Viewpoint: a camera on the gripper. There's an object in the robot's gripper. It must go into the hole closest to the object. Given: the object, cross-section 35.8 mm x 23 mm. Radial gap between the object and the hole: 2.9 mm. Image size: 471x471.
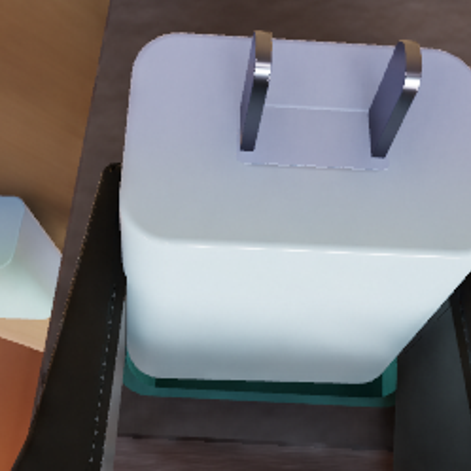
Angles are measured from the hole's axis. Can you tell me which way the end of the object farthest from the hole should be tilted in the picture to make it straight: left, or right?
Left

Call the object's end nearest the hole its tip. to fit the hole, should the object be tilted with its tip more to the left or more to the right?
right

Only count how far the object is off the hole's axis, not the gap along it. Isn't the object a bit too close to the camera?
Yes

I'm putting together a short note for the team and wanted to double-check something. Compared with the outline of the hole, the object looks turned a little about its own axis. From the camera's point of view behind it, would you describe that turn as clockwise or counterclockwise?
Counterclockwise

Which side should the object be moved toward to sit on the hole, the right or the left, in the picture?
right

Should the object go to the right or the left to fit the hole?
It should go to the right.
